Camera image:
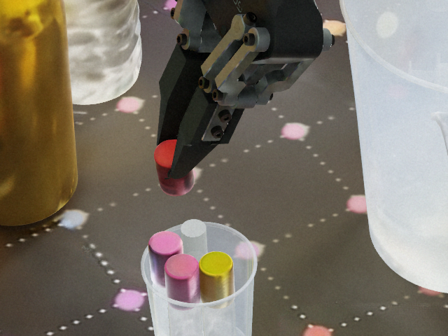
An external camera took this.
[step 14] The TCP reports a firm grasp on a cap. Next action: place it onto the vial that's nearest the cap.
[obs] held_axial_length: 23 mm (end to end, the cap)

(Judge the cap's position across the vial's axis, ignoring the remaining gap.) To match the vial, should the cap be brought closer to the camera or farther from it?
Farther

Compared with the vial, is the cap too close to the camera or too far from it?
Too close

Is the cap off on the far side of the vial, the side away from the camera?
No

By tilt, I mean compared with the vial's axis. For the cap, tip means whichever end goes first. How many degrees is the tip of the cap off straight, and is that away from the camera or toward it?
10°, away from the camera

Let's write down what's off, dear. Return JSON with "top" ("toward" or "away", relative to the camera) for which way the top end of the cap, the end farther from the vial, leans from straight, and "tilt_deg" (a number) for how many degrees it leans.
{"top": "toward", "tilt_deg": 10}

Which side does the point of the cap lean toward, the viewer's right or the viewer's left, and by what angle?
The viewer's right, 5°

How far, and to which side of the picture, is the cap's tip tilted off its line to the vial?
5° to the right

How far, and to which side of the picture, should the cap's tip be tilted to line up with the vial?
5° to the left

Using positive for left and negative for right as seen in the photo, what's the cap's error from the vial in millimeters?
+6.3 mm

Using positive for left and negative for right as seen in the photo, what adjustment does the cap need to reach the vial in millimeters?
-6.3 mm

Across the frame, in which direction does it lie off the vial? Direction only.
left
